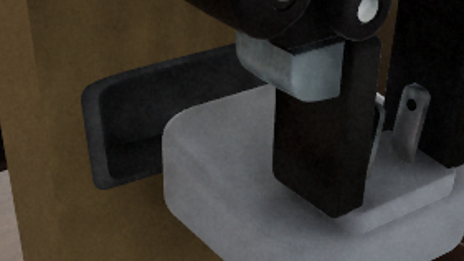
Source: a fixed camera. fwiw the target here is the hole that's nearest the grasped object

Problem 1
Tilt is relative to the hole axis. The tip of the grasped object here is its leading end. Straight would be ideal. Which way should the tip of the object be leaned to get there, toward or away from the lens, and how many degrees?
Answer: Away from the lens, 5°
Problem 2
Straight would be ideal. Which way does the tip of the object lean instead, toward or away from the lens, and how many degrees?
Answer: Toward the lens, 5°
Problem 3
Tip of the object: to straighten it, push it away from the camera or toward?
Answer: Away
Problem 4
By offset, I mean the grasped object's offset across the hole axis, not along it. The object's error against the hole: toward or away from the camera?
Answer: Away
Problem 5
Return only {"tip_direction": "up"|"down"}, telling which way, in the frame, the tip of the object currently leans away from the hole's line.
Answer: {"tip_direction": "up"}
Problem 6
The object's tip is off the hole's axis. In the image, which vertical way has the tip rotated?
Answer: Up
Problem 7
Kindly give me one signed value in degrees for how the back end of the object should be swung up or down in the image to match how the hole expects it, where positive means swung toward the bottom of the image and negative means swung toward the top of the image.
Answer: -4°
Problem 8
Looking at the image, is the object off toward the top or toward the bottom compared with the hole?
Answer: It's off toward the bottom of the image.
